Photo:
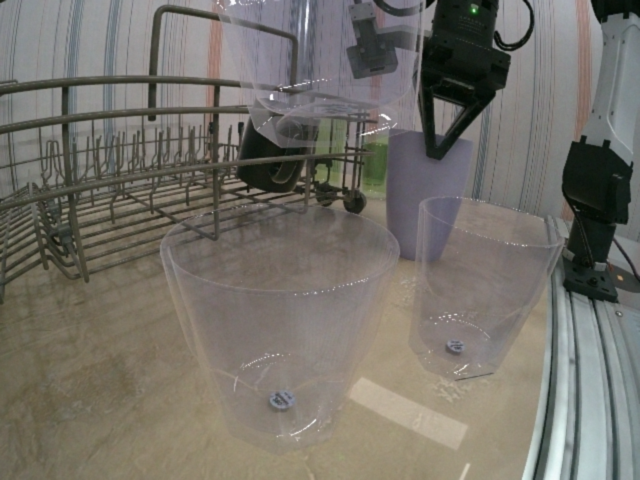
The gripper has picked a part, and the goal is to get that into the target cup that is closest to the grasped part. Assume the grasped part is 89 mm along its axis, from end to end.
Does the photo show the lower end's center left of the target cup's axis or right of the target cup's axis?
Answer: Right

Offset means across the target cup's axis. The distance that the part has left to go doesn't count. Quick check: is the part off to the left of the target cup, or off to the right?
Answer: It's off to the right.

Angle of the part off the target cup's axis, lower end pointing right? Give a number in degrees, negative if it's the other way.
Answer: 10

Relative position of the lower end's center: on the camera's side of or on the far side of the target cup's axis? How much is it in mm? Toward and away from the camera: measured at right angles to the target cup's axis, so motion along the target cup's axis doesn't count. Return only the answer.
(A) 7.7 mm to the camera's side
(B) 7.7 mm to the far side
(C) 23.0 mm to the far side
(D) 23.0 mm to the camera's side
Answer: C

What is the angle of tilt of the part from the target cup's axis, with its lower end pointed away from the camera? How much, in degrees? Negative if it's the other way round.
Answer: 18

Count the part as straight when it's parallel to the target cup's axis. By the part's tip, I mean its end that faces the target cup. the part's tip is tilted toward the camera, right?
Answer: no
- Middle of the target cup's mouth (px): (279, 232)
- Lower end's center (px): (337, 117)
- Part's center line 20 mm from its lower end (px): (331, 68)
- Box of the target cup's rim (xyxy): [166, 204, 392, 289]
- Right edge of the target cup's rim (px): (390, 237)
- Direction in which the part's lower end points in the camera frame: [0.11, 0.76, 0.63]
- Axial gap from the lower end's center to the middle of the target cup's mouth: 40.5 mm
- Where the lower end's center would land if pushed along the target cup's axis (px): (331, 215)
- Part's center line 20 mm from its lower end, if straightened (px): (339, 68)
